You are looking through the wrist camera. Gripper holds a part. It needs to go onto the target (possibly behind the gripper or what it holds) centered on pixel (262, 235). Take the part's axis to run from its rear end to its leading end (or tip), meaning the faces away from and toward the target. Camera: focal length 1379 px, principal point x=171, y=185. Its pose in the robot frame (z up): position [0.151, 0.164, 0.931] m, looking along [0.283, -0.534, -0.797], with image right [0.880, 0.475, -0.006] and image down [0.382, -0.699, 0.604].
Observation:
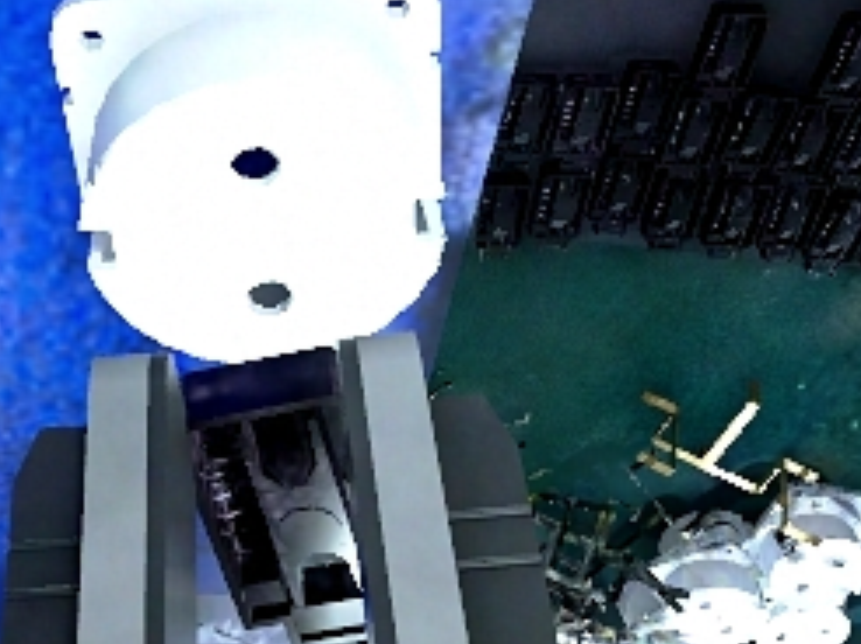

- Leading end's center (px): x=296, y=480
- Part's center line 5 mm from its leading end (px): x=298, y=516
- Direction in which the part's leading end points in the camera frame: [0.04, -0.54, 0.84]
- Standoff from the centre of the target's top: 25.9 mm
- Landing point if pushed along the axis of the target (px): x=281, y=310

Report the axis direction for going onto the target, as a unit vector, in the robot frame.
[0.00, 0.00, -1.00]

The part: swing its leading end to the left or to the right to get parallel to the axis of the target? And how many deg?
Left, 1°

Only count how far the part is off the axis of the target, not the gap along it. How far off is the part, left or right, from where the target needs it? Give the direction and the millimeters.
1.5 mm right

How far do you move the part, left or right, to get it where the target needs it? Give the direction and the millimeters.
1.5 mm left

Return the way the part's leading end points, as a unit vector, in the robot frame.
[0.07, -0.06, -1.00]

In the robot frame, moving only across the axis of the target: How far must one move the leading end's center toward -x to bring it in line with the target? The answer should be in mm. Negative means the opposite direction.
7.8

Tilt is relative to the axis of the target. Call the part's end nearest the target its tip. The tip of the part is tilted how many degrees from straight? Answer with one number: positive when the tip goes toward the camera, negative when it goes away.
-5°

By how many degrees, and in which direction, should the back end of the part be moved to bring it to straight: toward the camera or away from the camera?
5°, away from the camera

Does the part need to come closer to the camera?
Yes.

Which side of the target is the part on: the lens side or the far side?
the far side

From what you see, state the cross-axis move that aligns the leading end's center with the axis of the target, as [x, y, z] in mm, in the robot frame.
[-7.8, 8.8, 0.0]

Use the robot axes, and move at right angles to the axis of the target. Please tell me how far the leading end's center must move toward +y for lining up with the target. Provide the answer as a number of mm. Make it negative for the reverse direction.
8.8
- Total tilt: 5°
